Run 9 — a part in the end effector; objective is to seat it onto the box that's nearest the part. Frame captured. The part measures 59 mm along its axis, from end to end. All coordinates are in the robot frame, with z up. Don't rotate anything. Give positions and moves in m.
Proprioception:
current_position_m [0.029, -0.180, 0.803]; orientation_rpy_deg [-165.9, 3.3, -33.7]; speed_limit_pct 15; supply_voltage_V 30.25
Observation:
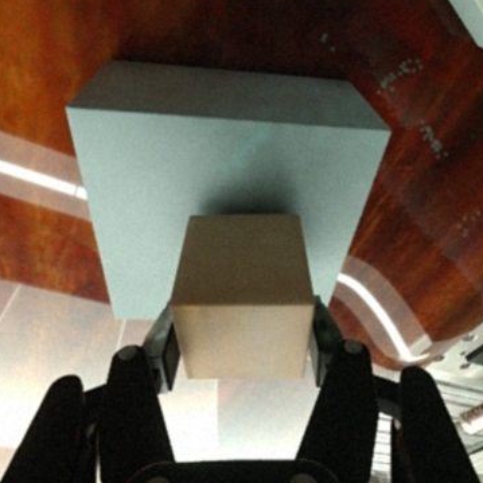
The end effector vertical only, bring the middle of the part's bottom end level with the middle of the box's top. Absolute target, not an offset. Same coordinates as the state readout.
[0.029, -0.180, 0.795]
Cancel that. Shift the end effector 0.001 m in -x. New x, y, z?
[0.028, -0.180, 0.803]
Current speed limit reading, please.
15%
